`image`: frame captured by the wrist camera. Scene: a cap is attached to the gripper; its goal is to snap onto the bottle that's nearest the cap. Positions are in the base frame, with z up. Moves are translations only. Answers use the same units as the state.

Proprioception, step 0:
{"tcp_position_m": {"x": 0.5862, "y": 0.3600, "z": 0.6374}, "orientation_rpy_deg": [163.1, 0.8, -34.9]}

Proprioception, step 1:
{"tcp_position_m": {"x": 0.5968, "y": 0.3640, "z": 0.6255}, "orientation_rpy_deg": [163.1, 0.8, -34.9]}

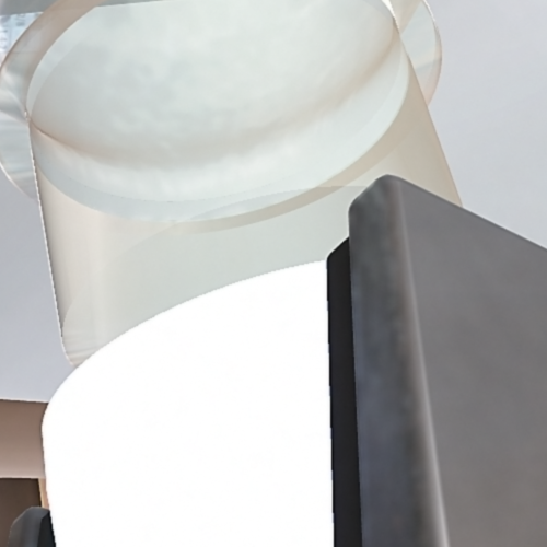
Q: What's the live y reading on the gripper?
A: 0.3640 m
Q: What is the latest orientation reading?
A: [163.1, 0.8, -34.9]
